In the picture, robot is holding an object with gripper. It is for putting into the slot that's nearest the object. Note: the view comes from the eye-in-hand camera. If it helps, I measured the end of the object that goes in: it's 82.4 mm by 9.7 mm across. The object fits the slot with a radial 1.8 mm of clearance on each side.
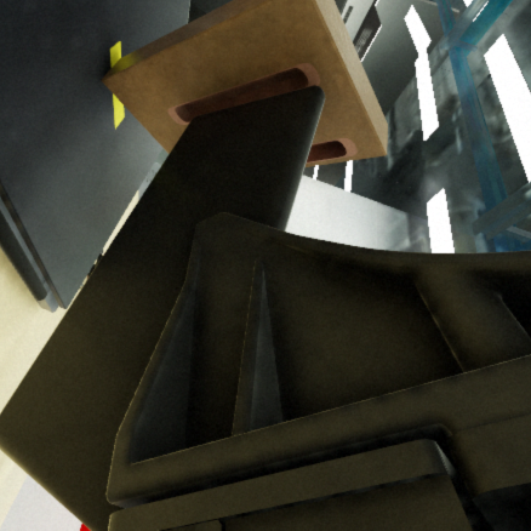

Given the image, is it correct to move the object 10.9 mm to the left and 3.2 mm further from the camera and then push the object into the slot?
No. Tilt the object's back end 4 degrees to the right, pivoting on its leading end. Then make that move, and slide it straight in.

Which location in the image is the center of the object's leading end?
(252, 106)

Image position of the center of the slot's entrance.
(234, 98)

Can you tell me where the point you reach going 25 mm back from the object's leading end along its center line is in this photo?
(236, 137)

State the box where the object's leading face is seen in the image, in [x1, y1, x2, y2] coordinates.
[194, 81, 326, 125]

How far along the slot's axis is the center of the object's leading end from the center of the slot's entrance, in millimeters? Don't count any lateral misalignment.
3.0 mm

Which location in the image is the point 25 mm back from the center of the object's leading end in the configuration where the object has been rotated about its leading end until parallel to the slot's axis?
(239, 139)

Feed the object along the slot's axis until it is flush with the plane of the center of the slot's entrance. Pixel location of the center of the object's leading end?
(254, 102)

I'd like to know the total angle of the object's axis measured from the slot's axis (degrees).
4
